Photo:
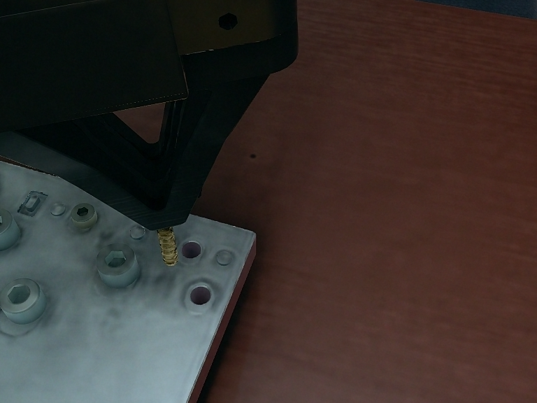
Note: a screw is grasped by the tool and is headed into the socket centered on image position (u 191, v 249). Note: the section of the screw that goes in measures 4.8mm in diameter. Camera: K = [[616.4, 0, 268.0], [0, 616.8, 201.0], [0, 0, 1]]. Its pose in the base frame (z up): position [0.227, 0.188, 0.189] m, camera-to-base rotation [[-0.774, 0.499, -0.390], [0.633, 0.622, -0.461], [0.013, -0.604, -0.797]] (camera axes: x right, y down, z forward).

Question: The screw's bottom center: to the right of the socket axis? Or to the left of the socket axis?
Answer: Left

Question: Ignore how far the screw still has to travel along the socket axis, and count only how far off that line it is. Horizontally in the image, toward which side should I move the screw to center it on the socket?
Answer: The right.

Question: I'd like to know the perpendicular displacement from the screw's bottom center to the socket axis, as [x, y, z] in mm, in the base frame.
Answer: [-8.9, -2.0, 0.0]

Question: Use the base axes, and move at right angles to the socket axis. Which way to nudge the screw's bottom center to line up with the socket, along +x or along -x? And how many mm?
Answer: -x, 8.9 mm

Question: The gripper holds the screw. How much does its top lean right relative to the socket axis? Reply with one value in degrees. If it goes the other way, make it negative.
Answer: 0

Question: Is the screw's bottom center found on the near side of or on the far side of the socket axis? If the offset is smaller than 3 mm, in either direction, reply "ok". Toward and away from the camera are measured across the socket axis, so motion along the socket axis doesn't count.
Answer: Near side

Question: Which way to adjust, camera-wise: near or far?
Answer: Far.

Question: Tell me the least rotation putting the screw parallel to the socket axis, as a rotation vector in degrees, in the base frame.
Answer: [-2, 1, 0]

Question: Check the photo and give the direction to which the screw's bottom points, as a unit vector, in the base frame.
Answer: [0.02, 0.03, -1.00]
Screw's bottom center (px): (171, 261)
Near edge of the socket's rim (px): (192, 257)
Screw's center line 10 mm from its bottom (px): (168, 244)
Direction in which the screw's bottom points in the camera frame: [-0.01, 0.63, 0.78]
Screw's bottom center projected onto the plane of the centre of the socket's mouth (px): (172, 267)
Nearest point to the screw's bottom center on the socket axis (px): (190, 243)
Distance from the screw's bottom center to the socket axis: 9.1 mm
